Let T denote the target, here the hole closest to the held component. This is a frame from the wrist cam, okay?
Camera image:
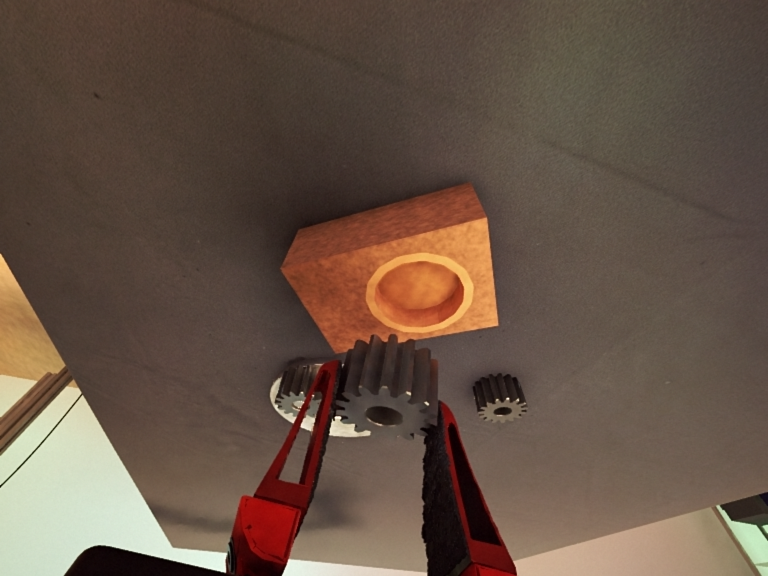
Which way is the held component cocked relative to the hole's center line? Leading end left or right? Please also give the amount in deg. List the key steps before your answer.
Leading end at [391, 364]
20 mm back along its center line: [385, 404]
If it were straight, that would be at [391, 405]
The difference has a component of 5.5 px left
At about 2.43 px/mm, that's 5.5 / 2.43 = 2.3 mm
Its rear end leans asin(2.3 / 20) = 7° that way, so its leading end points right
So: right, 7°

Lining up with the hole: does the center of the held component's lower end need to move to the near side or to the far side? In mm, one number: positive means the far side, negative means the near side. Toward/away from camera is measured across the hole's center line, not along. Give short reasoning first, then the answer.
Leading end at [391, 364], hole at [418, 297]
Gap along the axis ≈ 37.2 mm
Pushed straight in, it lands at [392, 307]
Its miss has a component of 9.4 px to the far side
Scale that way ≈ 1.34 px/mm
Offset = 9.4 / 1.34 = 7.0 mm
So: -7.0

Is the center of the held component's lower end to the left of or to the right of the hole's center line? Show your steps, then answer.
Leading end at [391, 364], hole at [418, 297]
Gap along the axis ≈ 37.2 mm
Pushed straight in, it lands at [392, 307]
Its miss has a component of 26.5 px left
Scale that way ≈ 1.85 px/mm
Offset = 26.5 / 1.85 = 14.3 mm
So: left
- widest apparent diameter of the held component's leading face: 92 px
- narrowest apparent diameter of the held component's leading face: 56 px
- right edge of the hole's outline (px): [464, 296]
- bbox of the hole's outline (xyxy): [374, 260, 464, 327]
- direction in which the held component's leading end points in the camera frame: [0.15, -0.64, 0.76]
